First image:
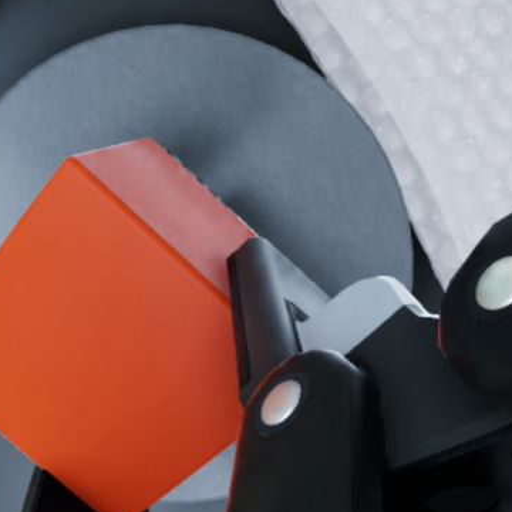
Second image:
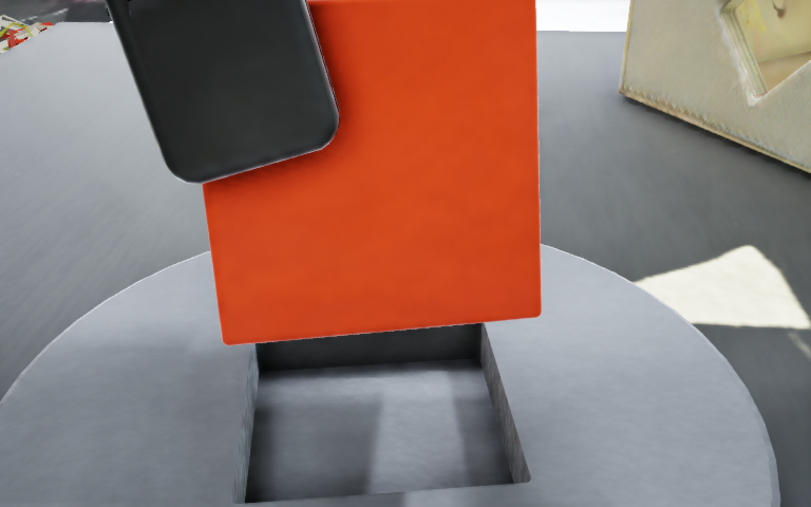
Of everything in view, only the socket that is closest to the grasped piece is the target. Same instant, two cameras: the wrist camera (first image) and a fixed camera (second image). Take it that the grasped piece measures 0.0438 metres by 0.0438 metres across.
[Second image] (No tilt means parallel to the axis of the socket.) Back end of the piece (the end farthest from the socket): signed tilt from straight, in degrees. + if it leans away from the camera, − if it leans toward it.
15°

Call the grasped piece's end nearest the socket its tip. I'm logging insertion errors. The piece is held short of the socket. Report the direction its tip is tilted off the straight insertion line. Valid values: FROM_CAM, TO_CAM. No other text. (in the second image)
TO_CAM

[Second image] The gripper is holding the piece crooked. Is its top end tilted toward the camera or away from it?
away

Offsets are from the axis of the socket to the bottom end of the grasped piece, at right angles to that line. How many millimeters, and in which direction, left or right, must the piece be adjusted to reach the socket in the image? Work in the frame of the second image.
0.7 mm, left

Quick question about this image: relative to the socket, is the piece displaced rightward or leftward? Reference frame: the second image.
It's displaced rightward.

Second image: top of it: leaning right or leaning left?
left

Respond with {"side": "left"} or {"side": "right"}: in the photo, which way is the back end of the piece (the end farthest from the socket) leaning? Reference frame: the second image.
{"side": "left"}
